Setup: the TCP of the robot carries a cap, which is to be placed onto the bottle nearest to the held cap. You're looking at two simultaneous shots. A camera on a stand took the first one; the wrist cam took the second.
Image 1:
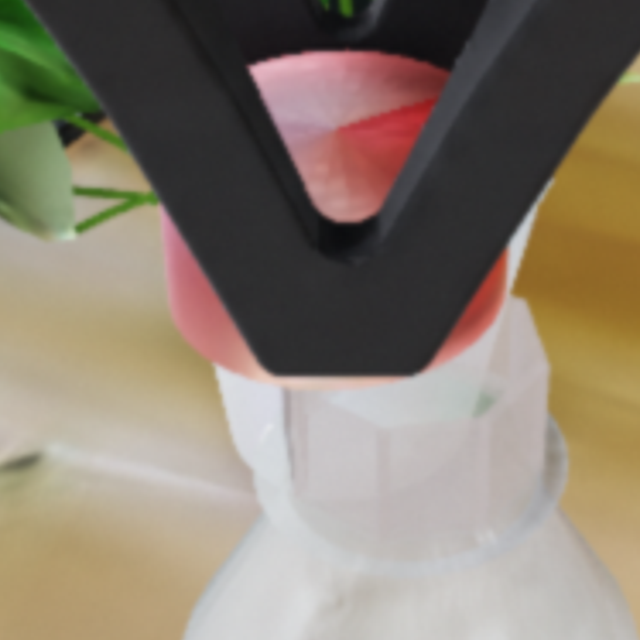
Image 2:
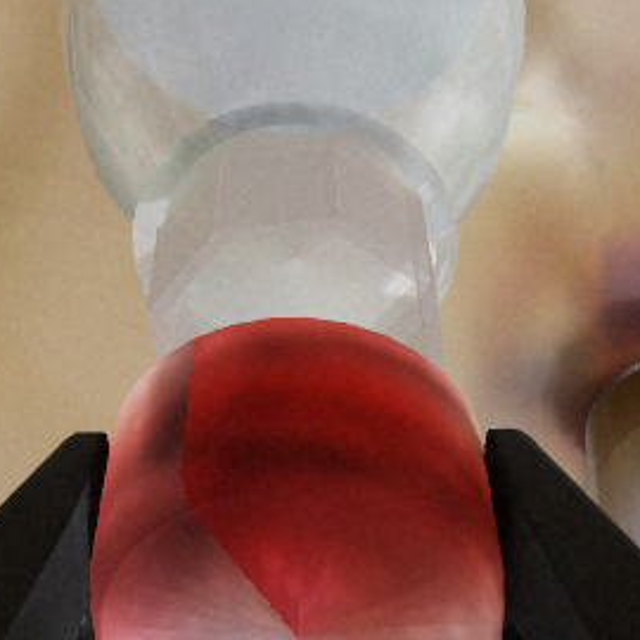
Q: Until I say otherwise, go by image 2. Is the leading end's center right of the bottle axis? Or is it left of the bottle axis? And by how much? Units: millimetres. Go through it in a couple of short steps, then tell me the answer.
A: Leading end at [296, 469], bottle at [295, 342]
Gap along the axis ≈ 8.1 mm
Pushed straight on, it lands at [295, 405]
Its miss has a component of 1.8 px left
Scale that way ≈ 11.16 px/mm
Offset = 1.8 / 11.16 = 0.2 mm
Final answer: left, 0.2 mm
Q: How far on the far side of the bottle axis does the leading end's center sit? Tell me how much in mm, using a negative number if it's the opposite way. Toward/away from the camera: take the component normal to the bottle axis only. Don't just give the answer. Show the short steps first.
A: Image 2: leading end at [296, 469], bottle at [295, 342]
Image 1: leading end at [339, 280], bottle at [412, 345]
Let g be the gap along the axis, d the offset away from image 2's camera, and s the offset to the right in image 2
s ≈ -0.2 mm
In image 2 it looks 10.6 mm out along the axis: 0.62 g + 0.78 d = 10.6
In image 1 it looks 6.2 mm out along the axis: 0.77 g - 0.03 d - 0.63 s = 6.2
Solving: g = 8.2 mm, d = 7.1 mm
Final answer: 7.1
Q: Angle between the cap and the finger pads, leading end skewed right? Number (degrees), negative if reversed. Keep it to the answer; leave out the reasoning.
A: -1
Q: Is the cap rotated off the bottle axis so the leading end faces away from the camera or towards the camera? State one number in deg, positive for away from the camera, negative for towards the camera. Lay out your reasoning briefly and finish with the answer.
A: Leading end at [296, 469]
10 mm back along its center line: [298, 561]
If it were straight, that would be at [298, 560]
The difference has a component of 0.7 px away from the camera
At about 9.21 px/mm, that's 0.7 / 9.21 = 0.1 mm
Its back end leans asin(0.1 / 10) = 1° that way, so its leading end points towards the camera
Final answer: -1
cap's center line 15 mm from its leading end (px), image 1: [336, 149]
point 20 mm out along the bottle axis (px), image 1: [414, 177]
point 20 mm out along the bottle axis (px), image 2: [299, 511]
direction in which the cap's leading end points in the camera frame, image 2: [0.01, -0.46, 0.89]
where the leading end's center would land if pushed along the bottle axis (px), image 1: [340, 346]
